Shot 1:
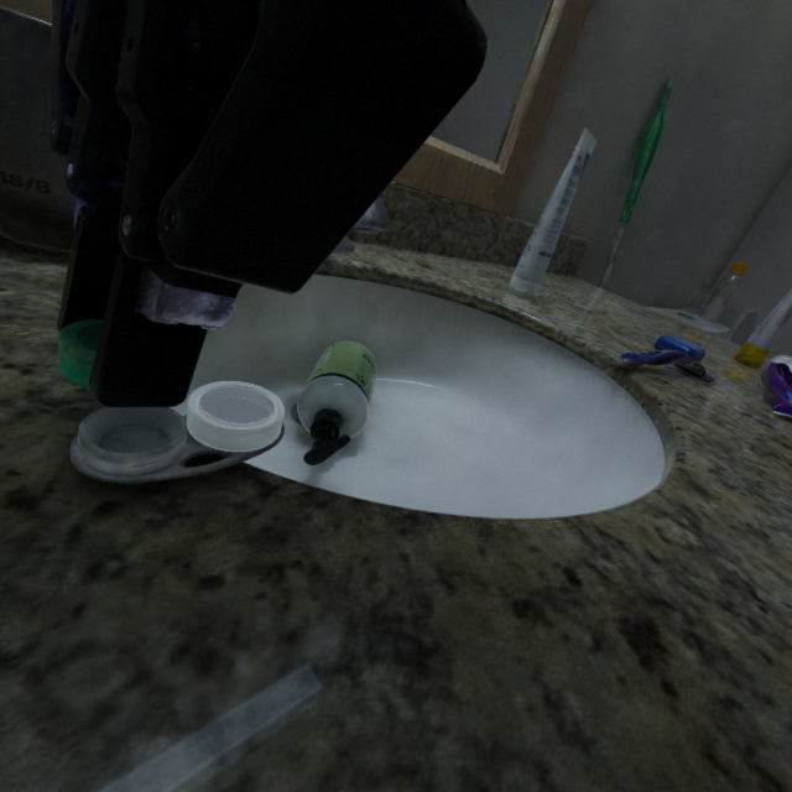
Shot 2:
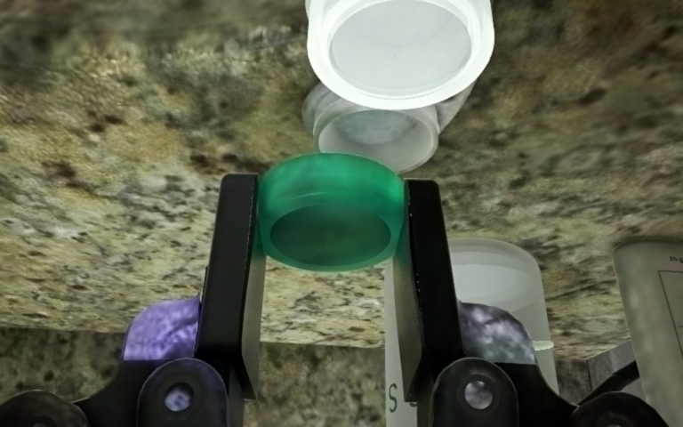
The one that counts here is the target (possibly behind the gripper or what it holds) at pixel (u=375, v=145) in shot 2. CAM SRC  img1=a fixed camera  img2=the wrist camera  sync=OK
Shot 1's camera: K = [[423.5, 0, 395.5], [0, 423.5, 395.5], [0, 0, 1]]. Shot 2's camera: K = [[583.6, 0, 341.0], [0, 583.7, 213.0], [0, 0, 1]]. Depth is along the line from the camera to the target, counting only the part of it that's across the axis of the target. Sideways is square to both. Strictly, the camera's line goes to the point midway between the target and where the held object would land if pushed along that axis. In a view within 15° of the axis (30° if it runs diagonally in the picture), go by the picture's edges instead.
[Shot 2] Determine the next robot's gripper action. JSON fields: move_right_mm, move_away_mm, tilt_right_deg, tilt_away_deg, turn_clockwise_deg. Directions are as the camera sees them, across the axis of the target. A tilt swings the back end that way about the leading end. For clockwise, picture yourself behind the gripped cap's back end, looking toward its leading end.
{"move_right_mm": 9.2, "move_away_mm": 0.8, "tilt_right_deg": -2, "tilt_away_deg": 6, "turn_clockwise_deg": 0}
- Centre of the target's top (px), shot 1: [135, 426]
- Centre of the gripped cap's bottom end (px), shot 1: [125, 369]
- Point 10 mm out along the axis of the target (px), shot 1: [135, 397]
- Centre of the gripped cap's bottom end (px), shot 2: [330, 199]
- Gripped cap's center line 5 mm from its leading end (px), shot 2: [330, 220]
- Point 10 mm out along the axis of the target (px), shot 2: [376, 186]
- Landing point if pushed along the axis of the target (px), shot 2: [332, 142]
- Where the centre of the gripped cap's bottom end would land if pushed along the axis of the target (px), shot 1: [126, 409]
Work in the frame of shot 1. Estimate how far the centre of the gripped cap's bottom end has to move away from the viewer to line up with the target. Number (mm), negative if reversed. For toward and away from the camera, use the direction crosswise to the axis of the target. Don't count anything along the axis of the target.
-9.0
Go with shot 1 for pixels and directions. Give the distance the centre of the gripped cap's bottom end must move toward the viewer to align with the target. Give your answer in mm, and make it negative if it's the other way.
9.0
